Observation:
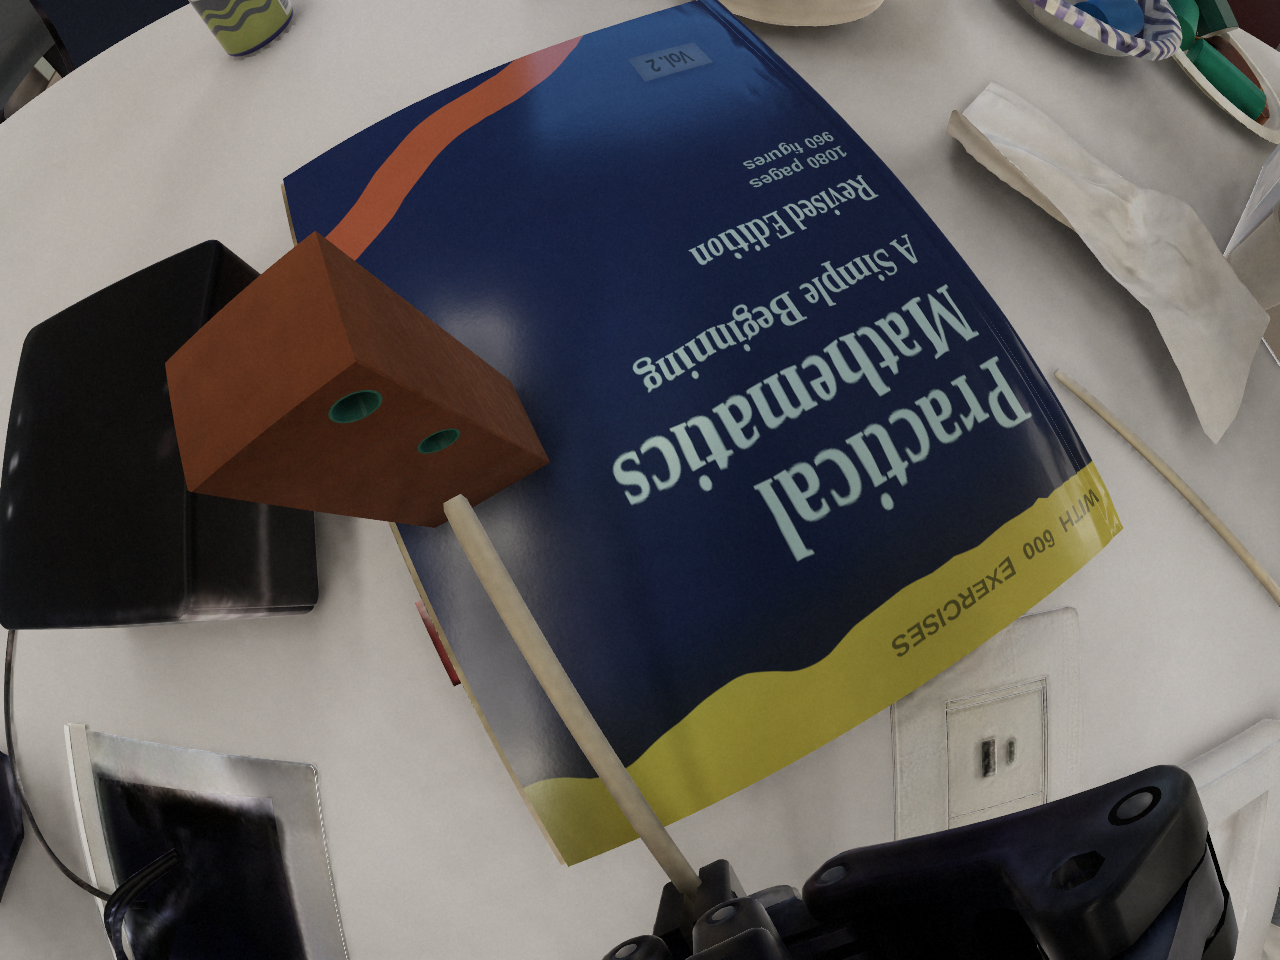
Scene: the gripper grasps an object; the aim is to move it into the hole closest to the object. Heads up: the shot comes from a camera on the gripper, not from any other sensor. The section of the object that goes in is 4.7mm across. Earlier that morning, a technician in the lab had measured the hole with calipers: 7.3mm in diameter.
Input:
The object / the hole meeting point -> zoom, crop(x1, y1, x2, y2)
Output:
crop(280, 360, 600, 680)
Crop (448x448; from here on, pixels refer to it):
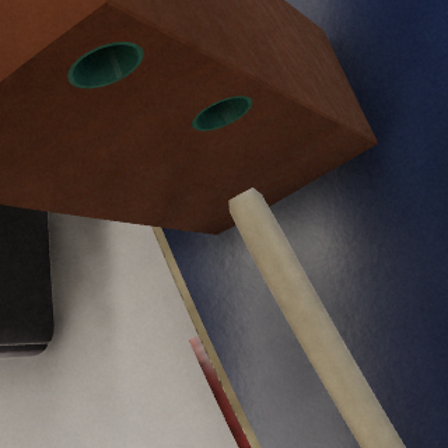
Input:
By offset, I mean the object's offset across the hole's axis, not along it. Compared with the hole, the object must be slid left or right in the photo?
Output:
Right
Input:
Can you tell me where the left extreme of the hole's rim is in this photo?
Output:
(196, 125)
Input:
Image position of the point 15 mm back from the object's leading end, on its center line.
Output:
(300, 305)
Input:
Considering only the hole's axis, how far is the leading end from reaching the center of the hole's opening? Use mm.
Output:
12 mm
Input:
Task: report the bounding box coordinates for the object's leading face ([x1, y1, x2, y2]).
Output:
[224, 185, 256, 202]
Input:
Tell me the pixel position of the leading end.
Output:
(240, 193)
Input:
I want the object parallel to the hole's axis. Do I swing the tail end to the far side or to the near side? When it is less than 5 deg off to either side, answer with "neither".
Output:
Near side
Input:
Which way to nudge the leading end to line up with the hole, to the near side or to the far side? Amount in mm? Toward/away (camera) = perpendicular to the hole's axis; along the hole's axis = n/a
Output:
5 mm to the far side
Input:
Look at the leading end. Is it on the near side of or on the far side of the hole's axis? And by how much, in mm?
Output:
5 mm to the near side
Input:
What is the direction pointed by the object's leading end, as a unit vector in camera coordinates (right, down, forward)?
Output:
[-0.45, -0.89, -0.11]
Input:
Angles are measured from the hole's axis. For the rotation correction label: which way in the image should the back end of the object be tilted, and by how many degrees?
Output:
Left, 4°
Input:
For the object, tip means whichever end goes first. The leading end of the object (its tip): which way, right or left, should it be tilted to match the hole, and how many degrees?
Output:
Right, 4°
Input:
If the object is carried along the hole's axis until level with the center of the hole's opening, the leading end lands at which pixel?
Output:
(203, 105)
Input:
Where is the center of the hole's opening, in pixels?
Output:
(222, 113)
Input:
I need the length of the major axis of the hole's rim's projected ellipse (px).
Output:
57
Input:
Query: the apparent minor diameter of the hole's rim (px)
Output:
22
